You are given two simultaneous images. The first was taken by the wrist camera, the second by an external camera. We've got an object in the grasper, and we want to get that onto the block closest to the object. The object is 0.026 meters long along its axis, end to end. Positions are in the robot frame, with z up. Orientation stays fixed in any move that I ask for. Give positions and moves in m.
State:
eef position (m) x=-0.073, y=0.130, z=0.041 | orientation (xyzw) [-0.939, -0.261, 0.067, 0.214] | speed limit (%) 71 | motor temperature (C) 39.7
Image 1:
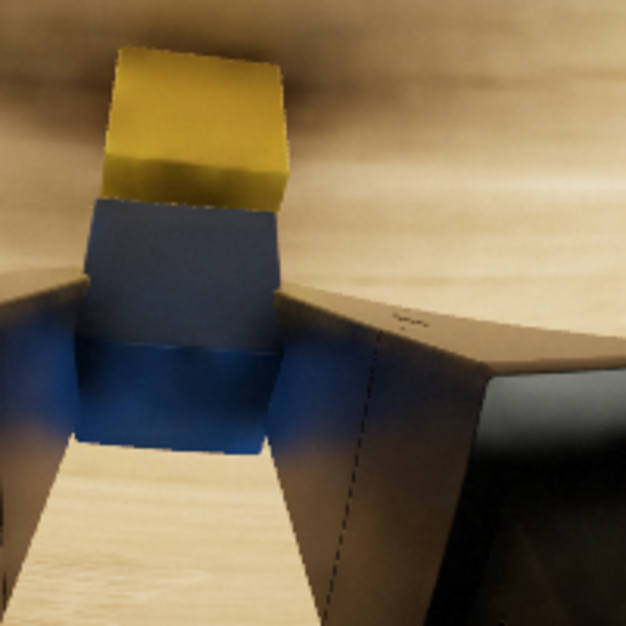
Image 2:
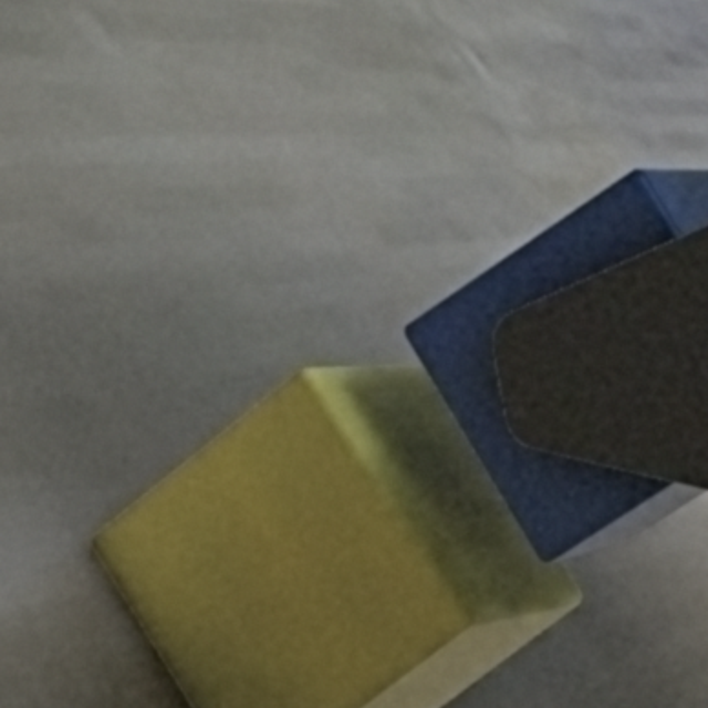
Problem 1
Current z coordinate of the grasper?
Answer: 0.041 m

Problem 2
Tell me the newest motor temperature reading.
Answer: 39.7 C

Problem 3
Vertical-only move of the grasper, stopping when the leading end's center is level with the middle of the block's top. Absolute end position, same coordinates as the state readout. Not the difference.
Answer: x=-0.073, y=0.130, z=0.033
